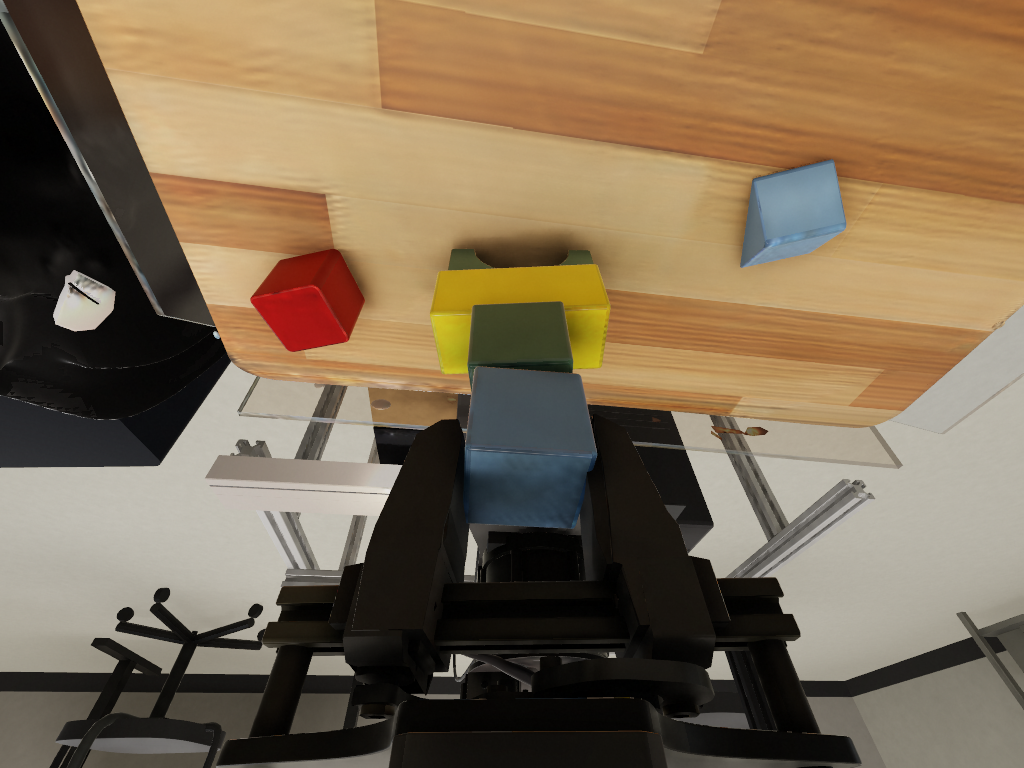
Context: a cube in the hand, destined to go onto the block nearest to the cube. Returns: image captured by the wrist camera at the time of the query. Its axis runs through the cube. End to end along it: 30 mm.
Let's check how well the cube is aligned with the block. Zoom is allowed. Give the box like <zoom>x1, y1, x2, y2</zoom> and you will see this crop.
<zoom>410, 270, 670, 530</zoom>
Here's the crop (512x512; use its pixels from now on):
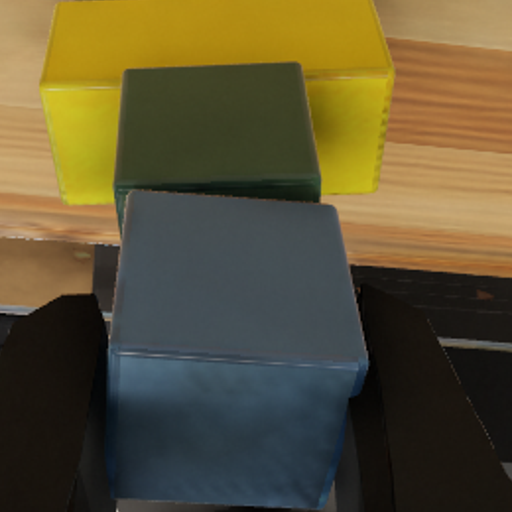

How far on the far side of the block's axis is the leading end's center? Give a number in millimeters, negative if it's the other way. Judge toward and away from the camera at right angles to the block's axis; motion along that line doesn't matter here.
0

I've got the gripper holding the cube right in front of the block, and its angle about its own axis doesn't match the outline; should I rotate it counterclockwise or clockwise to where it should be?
Rotate it 7° counterclockwise.

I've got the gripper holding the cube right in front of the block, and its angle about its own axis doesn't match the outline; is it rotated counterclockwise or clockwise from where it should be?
It's rotated 7° clockwise from where it should be.

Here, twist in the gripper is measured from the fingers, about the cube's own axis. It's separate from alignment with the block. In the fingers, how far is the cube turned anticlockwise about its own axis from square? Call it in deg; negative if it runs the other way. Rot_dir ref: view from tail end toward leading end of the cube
-8

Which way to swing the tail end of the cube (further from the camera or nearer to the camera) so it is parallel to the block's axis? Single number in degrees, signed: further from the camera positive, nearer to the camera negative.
6

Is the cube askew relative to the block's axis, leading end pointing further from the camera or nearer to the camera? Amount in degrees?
further, 6°

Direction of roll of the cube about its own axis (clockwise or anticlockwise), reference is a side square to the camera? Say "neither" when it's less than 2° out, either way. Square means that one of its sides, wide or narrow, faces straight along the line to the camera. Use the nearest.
clockwise
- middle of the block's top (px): (219, 256)
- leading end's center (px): (222, 271)
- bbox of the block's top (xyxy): [110, 178, 325, 323]
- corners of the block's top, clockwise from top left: (110, 186), (325, 178), (313, 316), (131, 323)
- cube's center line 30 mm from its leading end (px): (225, 439)
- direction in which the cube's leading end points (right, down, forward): [0.01, -0.62, 0.78]
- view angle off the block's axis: 46°
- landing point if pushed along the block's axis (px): (221, 258)
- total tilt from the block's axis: 6°
